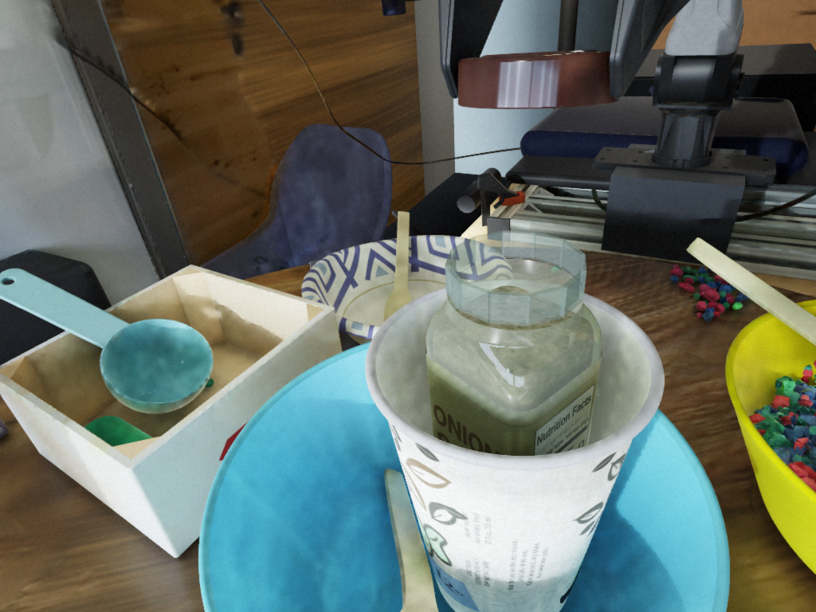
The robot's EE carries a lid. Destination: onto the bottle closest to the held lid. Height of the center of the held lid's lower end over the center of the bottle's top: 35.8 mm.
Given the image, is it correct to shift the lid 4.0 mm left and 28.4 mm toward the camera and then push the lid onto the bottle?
No. Tilt the lid's back end 7° toward the camera, pivoting on its bottom. Then make that move, and slide it straight on.
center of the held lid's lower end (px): (536, 101)
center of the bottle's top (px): (514, 259)
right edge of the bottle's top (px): (587, 260)
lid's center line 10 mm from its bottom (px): (538, 63)
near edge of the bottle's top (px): (512, 295)
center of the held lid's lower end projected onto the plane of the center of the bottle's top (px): (530, 218)
